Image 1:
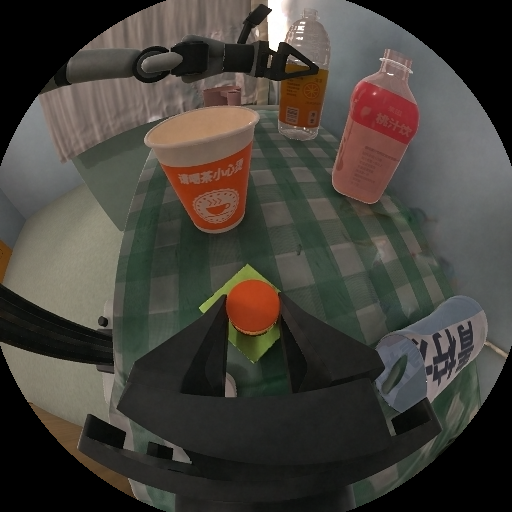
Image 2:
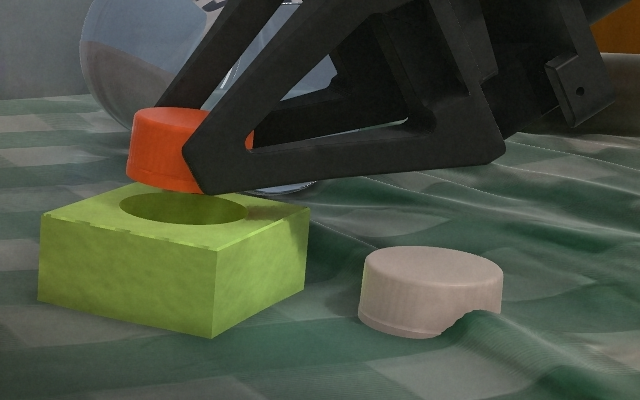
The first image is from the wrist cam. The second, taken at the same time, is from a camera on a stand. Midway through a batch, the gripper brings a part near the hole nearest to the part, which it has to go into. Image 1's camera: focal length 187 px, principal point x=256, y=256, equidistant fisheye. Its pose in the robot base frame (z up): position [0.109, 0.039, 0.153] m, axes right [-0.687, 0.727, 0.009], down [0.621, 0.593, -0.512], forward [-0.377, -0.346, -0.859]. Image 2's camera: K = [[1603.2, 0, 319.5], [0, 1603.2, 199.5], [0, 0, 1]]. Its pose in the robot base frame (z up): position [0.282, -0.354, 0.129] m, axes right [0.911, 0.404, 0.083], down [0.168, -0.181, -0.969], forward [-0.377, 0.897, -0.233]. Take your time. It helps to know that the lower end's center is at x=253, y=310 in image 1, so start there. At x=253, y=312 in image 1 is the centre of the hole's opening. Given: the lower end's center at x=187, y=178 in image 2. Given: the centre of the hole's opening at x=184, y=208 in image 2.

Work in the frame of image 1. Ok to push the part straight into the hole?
Not yet. Swing the part's rear end 3 deg up in the image, pivoting on its lower end. Then push it straight in.
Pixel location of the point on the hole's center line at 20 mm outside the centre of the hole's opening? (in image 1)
x=253, y=304
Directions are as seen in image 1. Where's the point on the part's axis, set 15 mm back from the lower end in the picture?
x=252, y=305
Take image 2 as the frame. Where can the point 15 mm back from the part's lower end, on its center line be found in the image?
x=194, y=123
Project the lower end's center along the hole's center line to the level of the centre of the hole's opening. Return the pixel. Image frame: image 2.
x=185, y=208
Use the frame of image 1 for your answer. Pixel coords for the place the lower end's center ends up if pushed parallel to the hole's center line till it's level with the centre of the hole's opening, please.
x=253, y=312
